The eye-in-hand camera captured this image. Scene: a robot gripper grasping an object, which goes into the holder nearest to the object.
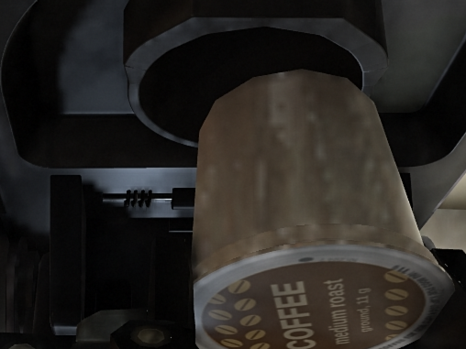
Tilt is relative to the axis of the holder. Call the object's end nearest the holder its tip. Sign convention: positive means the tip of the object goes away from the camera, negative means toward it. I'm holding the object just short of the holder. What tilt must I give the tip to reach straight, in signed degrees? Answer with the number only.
-7.9
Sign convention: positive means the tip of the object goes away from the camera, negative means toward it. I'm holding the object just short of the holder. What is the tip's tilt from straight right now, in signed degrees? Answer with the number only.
7.9
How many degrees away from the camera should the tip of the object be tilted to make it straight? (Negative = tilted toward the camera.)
-7.9°
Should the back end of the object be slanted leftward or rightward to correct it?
It should be slanted leftward.
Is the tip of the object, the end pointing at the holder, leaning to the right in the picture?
No
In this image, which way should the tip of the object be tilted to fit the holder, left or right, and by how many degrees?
Right, 1.9 degrees
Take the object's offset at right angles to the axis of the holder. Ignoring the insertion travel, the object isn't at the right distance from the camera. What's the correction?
Bring it closer to the camera.
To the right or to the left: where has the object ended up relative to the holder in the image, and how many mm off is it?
To the right, 7.3 mm
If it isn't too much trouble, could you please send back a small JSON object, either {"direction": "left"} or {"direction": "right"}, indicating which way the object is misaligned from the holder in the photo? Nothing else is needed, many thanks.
{"direction": "right"}
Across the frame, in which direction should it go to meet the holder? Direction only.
left
